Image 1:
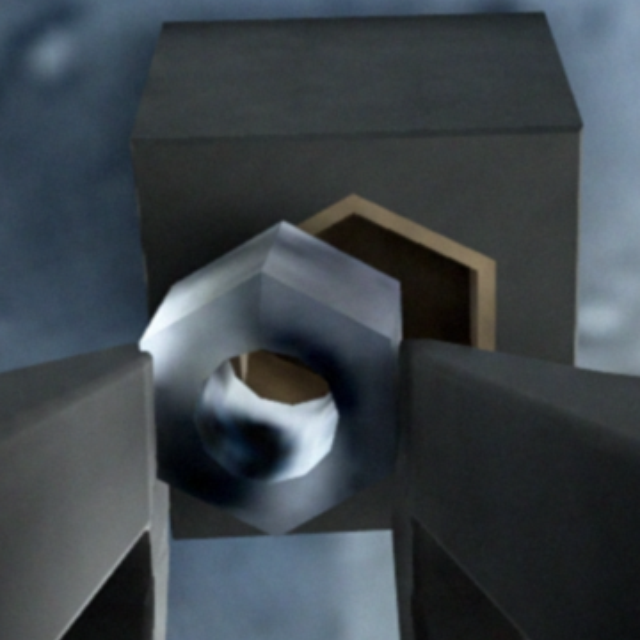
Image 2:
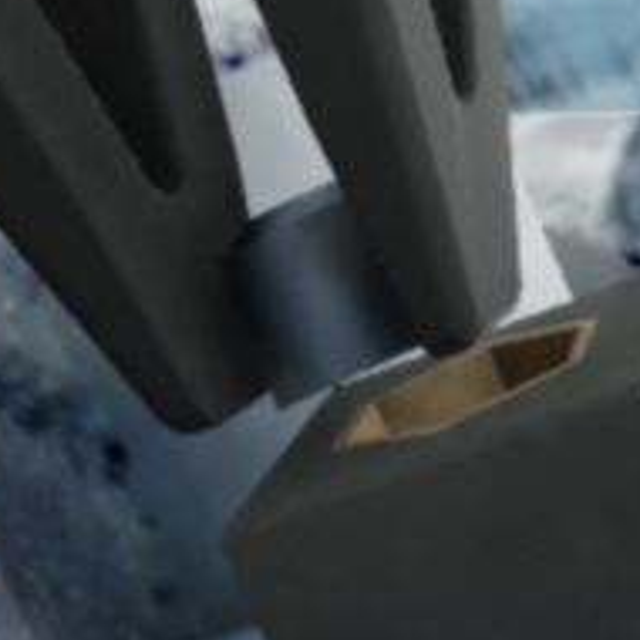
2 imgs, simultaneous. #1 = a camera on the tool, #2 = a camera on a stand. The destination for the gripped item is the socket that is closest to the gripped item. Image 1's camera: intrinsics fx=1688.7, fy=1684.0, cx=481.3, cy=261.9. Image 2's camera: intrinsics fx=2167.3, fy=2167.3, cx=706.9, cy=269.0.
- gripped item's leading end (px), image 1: (289, 345)
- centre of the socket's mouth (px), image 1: (359, 335)
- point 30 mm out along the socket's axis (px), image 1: (365, 617)
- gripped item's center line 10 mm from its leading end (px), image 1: (270, 402)
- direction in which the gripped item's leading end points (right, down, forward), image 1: [0.00, -0.29, 0.96]
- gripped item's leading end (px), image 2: (391, 359)
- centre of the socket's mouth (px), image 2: (466, 383)
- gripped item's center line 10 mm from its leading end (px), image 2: (330, 227)
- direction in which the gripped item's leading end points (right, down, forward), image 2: [0.42, 0.91, 0.02]
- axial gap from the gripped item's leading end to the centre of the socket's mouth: 3.1 mm
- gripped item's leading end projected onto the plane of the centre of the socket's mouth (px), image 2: (409, 399)
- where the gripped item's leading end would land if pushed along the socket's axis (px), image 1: (290, 322)

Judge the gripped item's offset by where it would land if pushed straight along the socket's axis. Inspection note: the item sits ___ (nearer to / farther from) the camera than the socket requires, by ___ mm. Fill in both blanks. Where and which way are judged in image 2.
Farther from, 2.4 mm

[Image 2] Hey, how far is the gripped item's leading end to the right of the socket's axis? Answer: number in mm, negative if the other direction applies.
-4.0

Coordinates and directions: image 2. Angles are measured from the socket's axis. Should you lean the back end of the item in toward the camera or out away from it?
toward

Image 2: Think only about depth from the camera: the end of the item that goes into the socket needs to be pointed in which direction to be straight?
Away from the camera

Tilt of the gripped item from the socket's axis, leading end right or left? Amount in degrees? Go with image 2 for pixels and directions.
right, 1°

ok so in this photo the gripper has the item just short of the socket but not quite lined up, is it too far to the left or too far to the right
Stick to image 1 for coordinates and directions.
too far to the left

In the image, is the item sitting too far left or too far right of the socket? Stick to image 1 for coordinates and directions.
Left
